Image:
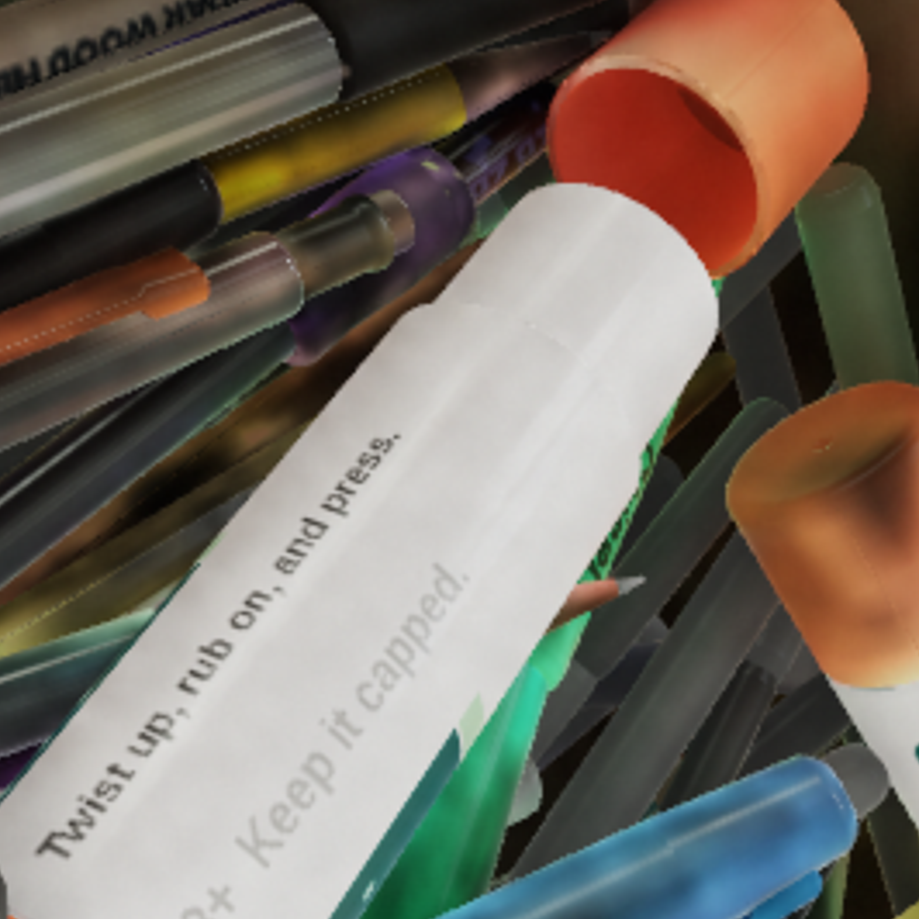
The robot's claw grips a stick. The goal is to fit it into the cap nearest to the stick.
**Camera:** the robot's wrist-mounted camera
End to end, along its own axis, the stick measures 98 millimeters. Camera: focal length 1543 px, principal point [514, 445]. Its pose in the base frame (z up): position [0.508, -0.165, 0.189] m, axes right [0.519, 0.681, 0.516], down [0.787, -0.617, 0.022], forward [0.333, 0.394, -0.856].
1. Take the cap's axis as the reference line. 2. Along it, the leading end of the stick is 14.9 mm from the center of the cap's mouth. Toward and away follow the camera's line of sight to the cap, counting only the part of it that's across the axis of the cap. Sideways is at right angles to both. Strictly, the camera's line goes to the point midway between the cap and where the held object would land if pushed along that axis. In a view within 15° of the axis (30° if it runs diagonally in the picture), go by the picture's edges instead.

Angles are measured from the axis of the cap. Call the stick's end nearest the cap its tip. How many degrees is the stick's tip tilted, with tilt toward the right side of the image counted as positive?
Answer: -5°

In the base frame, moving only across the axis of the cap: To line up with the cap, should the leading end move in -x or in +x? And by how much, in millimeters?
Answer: 4.0 mm -x

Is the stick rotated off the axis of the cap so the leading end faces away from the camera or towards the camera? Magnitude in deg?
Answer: 2 degrees towards

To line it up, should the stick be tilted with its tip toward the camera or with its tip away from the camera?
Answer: Tilt it 2° with its tip away from the camera.

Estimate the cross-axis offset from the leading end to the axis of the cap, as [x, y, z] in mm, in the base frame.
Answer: [-4.0, -0.3, -1.5]

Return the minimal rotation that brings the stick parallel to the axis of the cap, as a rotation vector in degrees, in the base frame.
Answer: [0, -1, -5]

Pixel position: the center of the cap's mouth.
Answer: [652, 174]

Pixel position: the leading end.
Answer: [608, 282]

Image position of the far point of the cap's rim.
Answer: [597, 233]

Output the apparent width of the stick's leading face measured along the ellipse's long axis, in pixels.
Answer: 241

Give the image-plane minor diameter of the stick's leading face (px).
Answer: 155

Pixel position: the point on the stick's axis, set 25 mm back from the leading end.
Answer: [478, 458]

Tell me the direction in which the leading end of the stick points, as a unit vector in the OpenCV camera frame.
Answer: [0.49, -0.68, 0.54]

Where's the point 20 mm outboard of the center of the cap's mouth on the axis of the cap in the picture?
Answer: [548, 280]

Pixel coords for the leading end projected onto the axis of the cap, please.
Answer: [576, 252]

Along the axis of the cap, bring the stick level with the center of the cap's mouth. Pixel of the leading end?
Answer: [682, 203]

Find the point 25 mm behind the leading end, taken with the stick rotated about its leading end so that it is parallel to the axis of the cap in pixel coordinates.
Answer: [461, 437]

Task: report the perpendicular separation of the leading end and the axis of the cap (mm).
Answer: 4.3
